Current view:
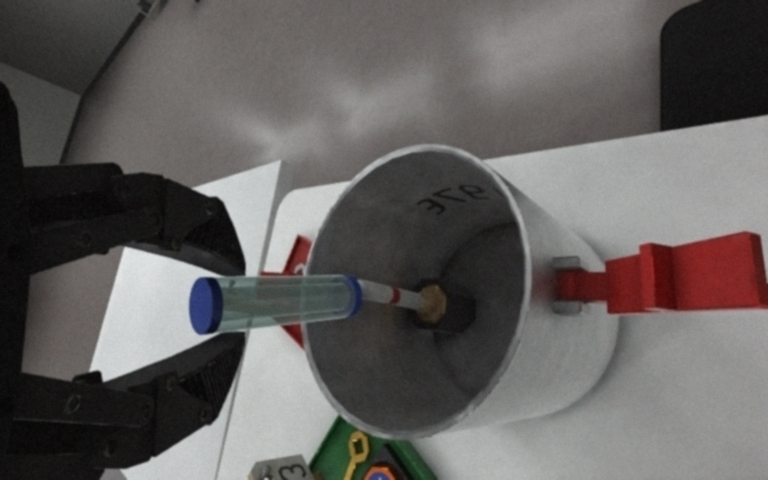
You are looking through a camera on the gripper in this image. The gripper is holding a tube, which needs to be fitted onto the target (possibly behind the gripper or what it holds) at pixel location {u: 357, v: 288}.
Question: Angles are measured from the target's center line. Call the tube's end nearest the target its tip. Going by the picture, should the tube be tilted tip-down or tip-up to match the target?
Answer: tip-down
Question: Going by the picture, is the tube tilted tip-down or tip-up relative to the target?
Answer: tip-up
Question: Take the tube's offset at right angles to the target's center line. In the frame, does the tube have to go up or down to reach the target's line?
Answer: It has to go up in the frame.
